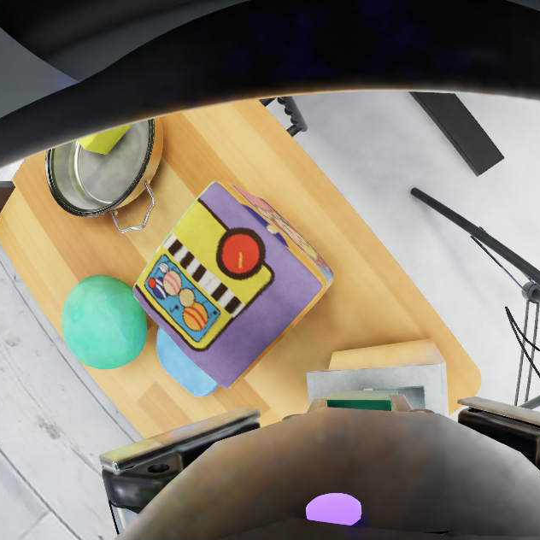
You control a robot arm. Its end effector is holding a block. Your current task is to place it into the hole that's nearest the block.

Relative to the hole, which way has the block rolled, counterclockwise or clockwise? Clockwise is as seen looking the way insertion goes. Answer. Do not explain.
Clockwise
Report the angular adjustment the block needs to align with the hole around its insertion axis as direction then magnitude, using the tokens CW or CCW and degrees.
CCW 3
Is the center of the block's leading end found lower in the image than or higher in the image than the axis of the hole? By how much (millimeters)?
0.6 mm lower
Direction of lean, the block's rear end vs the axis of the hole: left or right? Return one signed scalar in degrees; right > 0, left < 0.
4
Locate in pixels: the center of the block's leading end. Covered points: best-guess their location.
(369, 419)
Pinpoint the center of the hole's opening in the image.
(395, 417)
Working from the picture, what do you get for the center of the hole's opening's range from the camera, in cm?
20.6 cm
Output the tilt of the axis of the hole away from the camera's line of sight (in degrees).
14
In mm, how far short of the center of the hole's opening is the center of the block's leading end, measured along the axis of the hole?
Hard to tell from nearly end-on: roughly 0 to 11 mm. A look from the side would settle it.
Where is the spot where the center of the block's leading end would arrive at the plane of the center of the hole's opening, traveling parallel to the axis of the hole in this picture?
(371, 417)
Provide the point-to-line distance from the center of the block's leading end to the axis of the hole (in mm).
12.4
